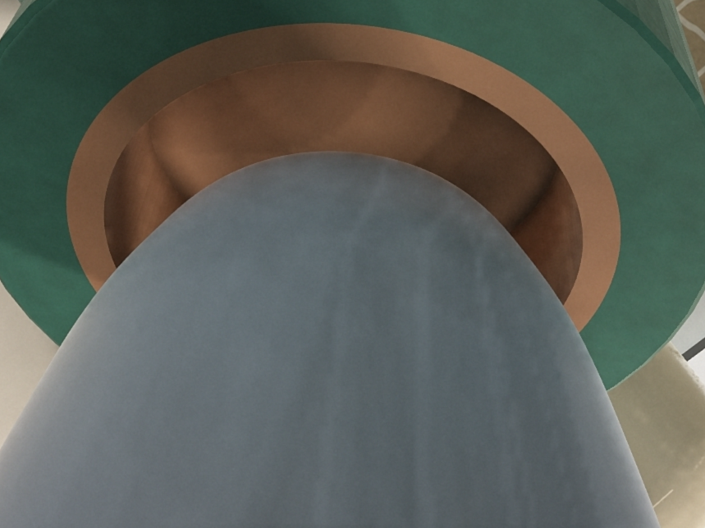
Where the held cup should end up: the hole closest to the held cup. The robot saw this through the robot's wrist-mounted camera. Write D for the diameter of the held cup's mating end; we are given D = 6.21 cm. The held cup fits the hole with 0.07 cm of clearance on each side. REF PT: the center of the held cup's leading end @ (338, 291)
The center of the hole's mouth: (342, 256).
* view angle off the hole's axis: 46.9°
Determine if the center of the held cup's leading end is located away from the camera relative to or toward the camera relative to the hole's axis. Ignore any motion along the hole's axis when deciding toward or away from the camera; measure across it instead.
away
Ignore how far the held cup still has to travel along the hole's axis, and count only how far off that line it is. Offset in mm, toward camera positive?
-1.0 mm
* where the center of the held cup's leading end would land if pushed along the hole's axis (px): (342, 261)
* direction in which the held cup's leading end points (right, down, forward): [0.01, -0.65, 0.76]
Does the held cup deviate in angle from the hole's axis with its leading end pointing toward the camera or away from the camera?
away
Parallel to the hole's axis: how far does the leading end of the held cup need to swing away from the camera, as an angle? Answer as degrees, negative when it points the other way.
-3.7
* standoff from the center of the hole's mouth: 5.4 mm
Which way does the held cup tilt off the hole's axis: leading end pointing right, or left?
left
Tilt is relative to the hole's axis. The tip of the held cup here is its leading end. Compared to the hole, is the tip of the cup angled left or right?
Left.
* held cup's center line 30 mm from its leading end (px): (325, 491)
